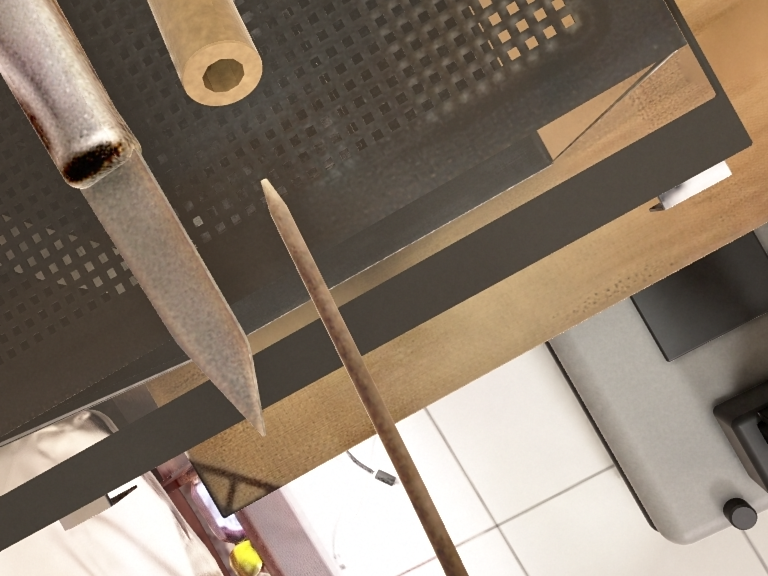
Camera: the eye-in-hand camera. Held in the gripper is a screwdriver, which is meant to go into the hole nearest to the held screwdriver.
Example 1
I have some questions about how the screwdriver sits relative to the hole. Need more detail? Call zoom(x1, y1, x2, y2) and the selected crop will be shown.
zoom(80, 0, 380, 300)
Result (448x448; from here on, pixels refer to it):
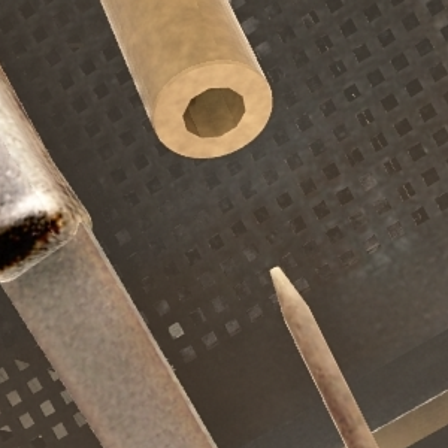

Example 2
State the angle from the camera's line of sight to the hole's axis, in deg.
46.0

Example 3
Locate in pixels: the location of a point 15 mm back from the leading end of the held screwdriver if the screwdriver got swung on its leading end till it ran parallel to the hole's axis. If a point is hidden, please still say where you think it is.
(309, 348)

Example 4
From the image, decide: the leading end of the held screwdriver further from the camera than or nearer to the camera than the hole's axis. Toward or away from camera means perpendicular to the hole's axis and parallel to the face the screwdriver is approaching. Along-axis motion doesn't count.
Further

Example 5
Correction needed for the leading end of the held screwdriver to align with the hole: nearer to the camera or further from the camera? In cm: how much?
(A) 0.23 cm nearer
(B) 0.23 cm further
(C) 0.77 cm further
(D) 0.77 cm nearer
D

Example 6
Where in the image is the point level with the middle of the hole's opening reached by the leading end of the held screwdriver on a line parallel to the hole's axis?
(221, 149)

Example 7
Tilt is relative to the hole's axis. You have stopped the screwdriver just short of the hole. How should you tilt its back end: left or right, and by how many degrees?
Left, 1.7°

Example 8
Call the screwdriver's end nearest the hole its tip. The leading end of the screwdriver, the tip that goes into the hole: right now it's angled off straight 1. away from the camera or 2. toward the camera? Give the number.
2

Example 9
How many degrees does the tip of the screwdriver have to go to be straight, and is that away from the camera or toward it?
9.4°, away from the camera

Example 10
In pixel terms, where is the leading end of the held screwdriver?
(274, 269)

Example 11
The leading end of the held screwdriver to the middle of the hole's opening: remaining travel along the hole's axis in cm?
2.56 cm

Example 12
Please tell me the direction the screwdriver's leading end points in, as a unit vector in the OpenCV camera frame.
[-0.45, -0.87, 0.21]

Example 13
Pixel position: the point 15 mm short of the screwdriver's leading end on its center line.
(315, 353)
